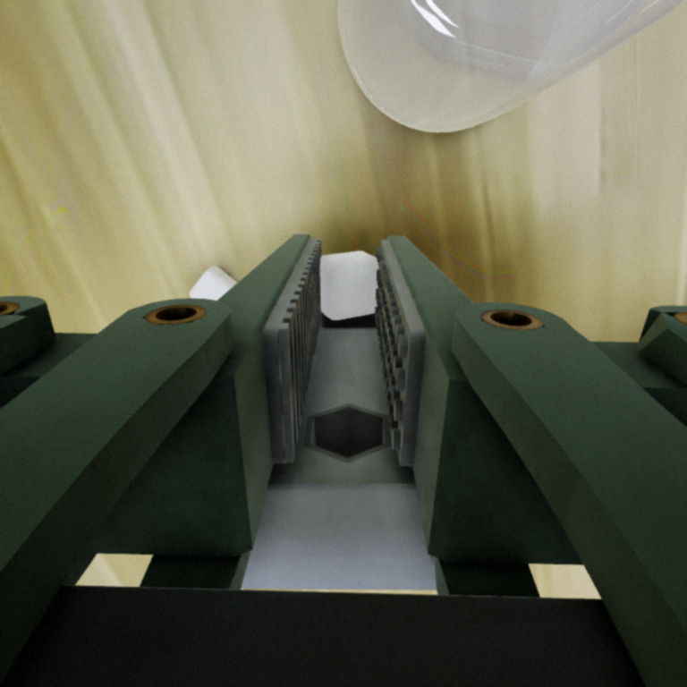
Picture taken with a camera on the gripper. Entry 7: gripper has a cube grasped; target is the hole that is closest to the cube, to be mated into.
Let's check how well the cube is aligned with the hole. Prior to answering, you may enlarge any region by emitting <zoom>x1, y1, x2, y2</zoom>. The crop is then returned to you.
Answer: <zoom>290, 240, 410, 360</zoom>
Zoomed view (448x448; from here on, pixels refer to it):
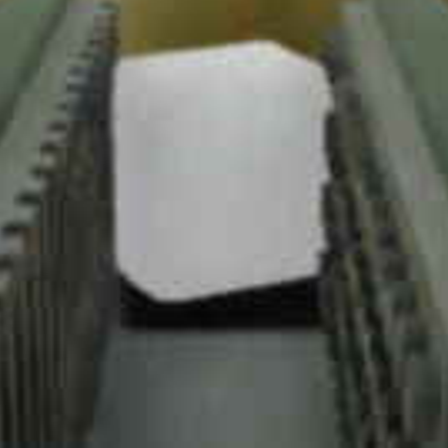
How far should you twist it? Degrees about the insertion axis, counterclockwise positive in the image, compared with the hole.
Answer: -24.1
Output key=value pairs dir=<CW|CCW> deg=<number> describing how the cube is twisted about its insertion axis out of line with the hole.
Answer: dir=CCW deg=24.1
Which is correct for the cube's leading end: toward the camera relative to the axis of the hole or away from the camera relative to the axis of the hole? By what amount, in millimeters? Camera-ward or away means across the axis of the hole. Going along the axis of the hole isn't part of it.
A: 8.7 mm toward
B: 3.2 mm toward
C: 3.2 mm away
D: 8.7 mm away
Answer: B
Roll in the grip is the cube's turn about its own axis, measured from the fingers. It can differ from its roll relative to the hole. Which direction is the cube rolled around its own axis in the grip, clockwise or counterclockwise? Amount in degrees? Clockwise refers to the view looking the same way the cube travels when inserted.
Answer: counterclockwise, 23.9°
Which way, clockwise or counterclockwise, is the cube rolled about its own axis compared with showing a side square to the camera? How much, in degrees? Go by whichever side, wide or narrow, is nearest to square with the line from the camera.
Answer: counterclockwise, 22.6°
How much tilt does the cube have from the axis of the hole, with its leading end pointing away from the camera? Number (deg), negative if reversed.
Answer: -0.2
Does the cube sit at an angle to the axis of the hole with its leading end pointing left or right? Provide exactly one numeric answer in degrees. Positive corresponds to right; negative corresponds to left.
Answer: +0.7
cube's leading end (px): (218, 271)
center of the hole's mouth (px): (228, 292)
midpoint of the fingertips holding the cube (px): (219, 151)
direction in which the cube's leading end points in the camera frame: [0.04, 0.91, 0.42]
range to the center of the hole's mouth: 12.6 cm
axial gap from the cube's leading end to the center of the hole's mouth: 3.0 mm
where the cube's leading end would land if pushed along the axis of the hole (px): (219, 307)
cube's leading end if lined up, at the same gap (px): (227, 256)
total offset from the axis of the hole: 3.3 mm
